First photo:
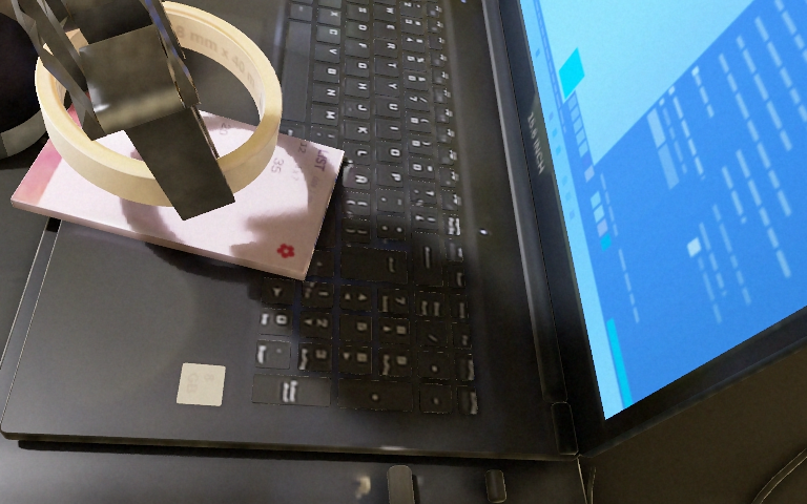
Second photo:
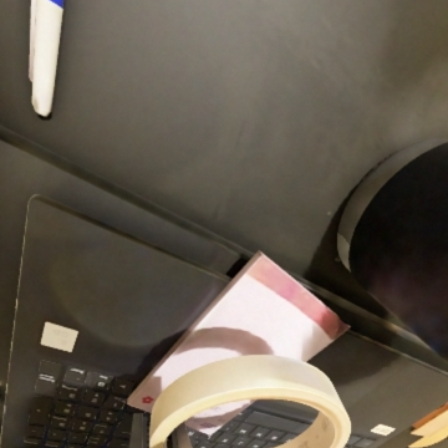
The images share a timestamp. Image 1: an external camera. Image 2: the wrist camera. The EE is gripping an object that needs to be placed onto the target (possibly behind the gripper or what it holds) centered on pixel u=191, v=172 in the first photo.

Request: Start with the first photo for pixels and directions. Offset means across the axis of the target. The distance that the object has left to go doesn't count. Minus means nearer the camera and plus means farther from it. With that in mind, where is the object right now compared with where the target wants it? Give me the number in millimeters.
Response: -8.3 mm
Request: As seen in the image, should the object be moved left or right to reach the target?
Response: Right
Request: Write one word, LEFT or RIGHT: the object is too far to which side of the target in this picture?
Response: LEFT
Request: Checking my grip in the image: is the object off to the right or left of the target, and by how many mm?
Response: Left, 9.6 mm
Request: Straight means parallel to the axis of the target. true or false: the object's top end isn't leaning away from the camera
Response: true
